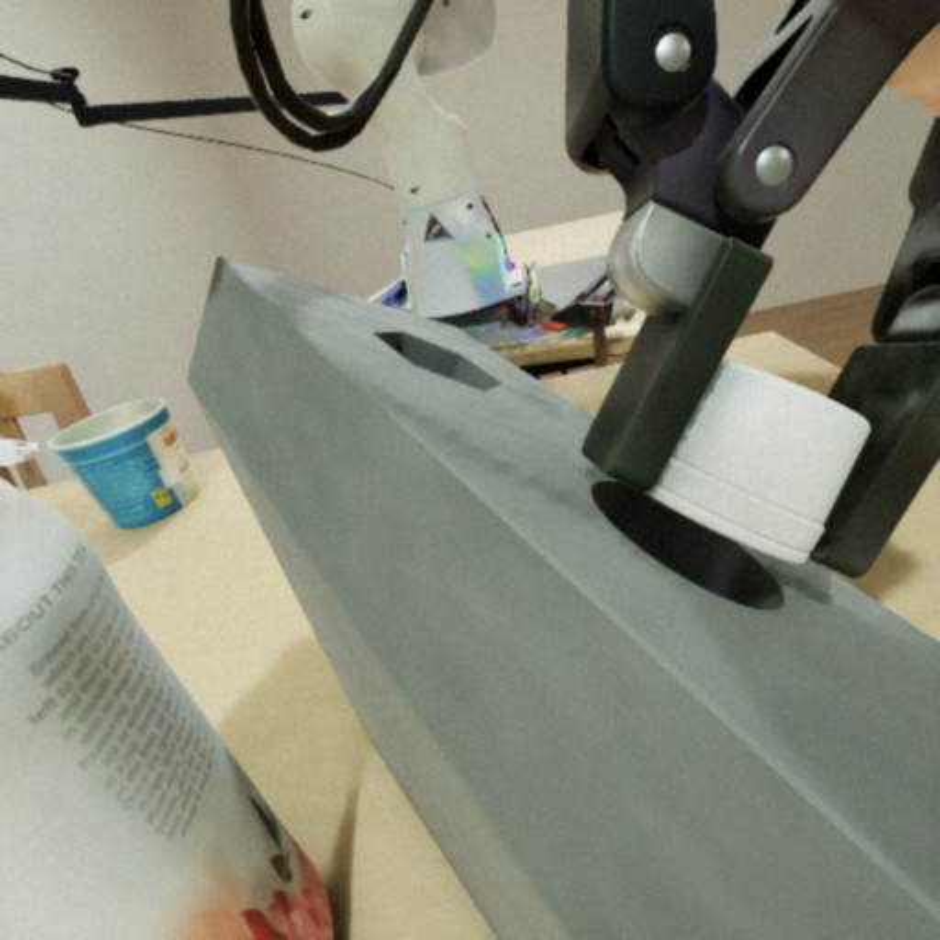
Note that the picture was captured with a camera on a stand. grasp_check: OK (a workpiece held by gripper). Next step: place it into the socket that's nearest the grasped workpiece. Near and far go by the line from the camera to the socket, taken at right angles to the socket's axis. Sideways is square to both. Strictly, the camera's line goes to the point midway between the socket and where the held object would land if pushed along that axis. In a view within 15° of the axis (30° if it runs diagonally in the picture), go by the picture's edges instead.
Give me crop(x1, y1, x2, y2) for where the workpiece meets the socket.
crop(520, 300, 940, 720)
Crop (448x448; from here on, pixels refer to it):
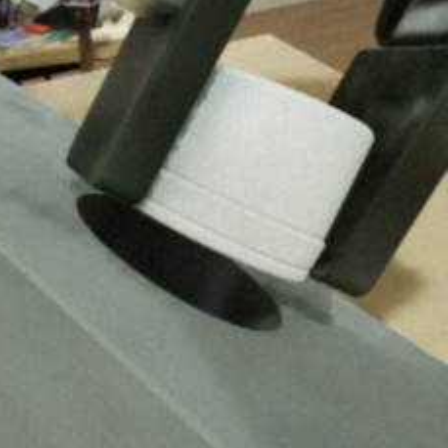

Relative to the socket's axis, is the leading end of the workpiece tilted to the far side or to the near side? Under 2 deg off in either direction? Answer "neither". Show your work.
If it were straight, the workpiece would be seen about 77° from end-on
It's seen about 84° from end-on
Its back end leans 84 - 77 = 7° to the far side, so its leading end points to the near side
So: near side

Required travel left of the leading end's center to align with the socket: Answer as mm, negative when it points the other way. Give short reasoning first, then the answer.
Leading end at (196, 228), socket at (175, 253)
Gap along the axis ≈ 5.5 mm
Pushed straight in, it lands at (178, 255)
Its miss has a component of 3.2 px right
Scale that way ≈ 6.51 px/mm
Offset = 3.2 / 6.51 = 0.5 mm
So: 0.5

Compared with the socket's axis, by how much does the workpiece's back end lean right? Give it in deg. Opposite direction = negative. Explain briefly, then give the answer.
Leading end at (196, 228)
20 mm back along its center line: (260, 115)
If it were straight, that would be at (271, 119)
The difference has a component of 12.0 px left
At about 7.12 px/mm, that's 12.0 / 7.12 = 1.7 mm
Its back end leans asin(1.7 / 20) = 5° that way, so its leading end points right
So: -5

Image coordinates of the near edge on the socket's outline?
(154, 283)

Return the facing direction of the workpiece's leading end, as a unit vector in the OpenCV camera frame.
[-0.40, 0.89, 0.22]
